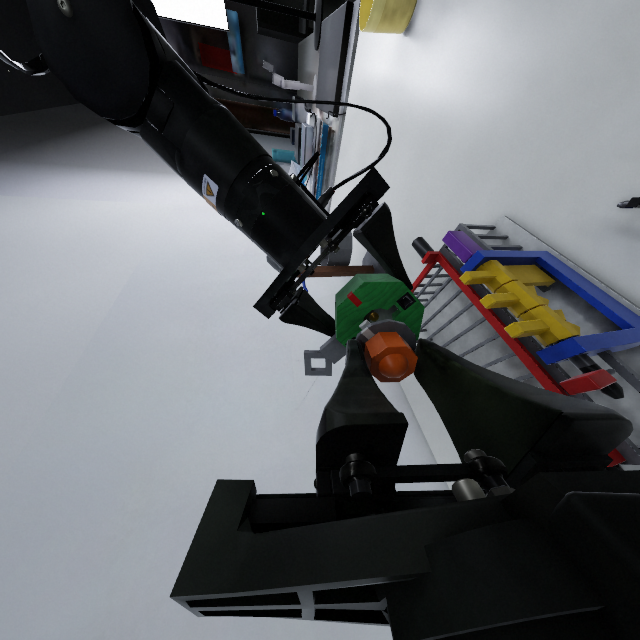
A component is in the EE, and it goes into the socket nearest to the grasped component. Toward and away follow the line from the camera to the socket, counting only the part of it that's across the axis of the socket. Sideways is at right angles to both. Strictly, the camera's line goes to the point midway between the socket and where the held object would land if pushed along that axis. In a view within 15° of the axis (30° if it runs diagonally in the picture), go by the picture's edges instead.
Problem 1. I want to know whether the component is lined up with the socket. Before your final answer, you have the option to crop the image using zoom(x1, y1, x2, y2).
zoom(310, 260, 420, 370)
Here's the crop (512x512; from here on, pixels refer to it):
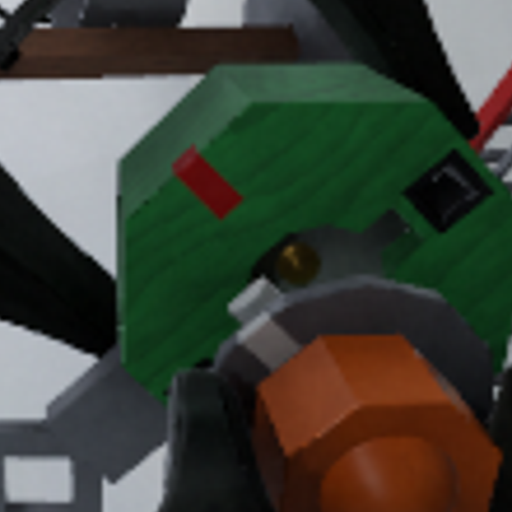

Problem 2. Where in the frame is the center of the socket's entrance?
[319, 297]

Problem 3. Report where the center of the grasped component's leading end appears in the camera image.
[316, 356]

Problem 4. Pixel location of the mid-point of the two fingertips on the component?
[348, 424]

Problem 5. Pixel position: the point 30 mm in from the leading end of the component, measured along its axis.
[382, 481]

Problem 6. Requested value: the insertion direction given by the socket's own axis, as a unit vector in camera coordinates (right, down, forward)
[0.04, -0.37, 0.93]

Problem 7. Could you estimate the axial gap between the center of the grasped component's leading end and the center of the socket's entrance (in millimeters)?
14.0 mm

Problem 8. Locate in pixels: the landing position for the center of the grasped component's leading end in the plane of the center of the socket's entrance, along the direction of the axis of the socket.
[295, 319]

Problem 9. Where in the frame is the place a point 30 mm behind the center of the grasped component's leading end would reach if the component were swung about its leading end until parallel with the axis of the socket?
[376, 466]

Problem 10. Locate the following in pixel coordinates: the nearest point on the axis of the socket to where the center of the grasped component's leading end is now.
[342, 332]
